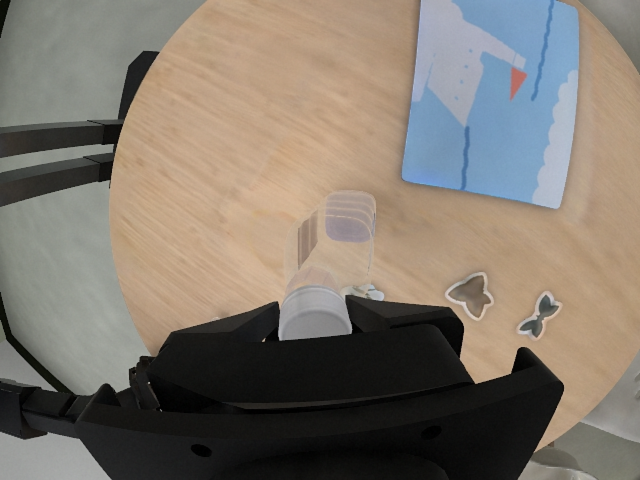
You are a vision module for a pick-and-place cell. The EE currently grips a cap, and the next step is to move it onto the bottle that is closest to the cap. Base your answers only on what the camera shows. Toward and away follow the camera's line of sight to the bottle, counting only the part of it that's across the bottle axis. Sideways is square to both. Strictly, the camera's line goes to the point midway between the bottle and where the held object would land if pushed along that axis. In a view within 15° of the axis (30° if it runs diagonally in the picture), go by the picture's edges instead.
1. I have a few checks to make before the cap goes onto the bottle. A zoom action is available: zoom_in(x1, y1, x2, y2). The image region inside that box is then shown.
zoom_in(270, 250, 390, 370)
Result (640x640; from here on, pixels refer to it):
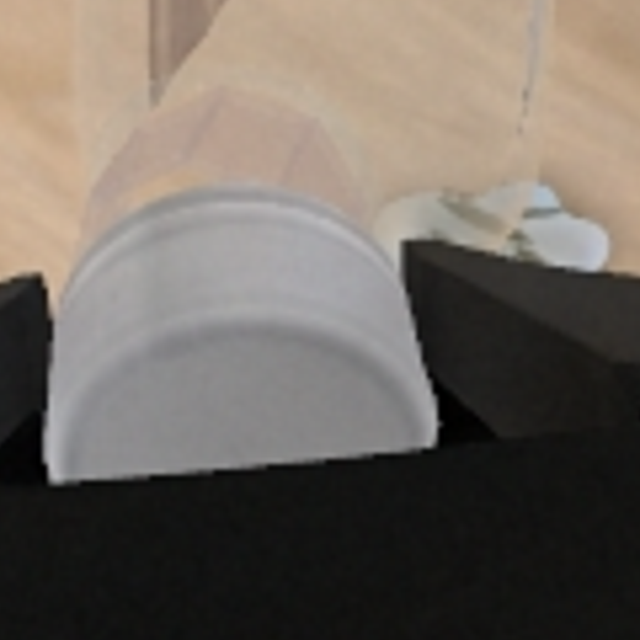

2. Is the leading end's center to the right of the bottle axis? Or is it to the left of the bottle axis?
Right

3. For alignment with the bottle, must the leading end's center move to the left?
Yes

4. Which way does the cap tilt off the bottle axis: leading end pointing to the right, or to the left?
Left

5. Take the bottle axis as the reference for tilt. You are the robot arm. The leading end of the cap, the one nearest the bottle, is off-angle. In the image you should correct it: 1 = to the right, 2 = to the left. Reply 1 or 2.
1
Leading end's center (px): [231, 319]
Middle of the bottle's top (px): [201, 282]
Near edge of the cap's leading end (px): [297, 183]
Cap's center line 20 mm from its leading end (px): [243, 459]
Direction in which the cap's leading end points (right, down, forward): [-0.07, -0.39, 0.92]
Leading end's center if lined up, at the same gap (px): [185, 313]
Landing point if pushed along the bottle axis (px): [245, 289]
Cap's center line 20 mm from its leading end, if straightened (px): [178, 437]
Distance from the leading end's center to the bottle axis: 4 mm
